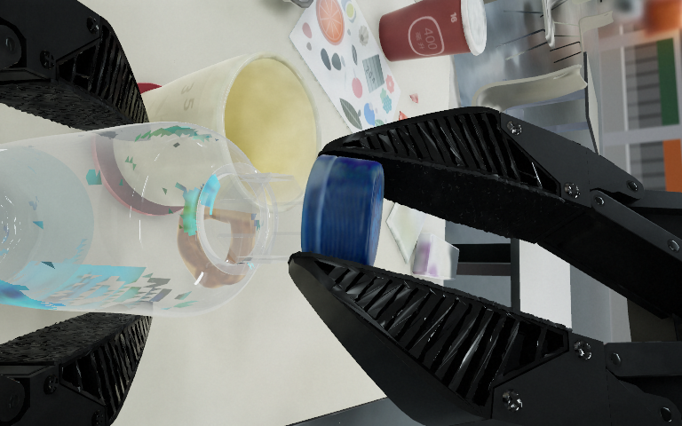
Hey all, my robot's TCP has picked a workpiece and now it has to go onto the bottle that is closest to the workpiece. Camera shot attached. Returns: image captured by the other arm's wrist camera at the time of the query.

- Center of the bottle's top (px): (282, 217)
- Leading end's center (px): (316, 212)
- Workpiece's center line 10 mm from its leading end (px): (352, 216)
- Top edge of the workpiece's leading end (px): (322, 154)
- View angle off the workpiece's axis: 76.9°
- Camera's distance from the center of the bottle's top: 13.1 cm
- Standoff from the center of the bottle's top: 8 mm
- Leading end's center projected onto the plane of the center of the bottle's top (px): (293, 212)
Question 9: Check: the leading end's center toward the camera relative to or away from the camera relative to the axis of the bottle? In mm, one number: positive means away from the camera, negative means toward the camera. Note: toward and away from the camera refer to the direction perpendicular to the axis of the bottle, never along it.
5
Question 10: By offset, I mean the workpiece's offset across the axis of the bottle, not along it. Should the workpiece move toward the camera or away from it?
toward
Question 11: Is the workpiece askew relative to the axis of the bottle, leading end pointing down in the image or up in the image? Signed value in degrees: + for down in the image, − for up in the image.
-7.6
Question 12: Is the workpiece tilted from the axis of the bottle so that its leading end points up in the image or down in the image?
Up
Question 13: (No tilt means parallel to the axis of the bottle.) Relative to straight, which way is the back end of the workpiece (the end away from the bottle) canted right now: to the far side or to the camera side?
Far side
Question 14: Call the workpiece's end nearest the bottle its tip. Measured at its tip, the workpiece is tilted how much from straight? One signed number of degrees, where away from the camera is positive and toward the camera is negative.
-21.8°
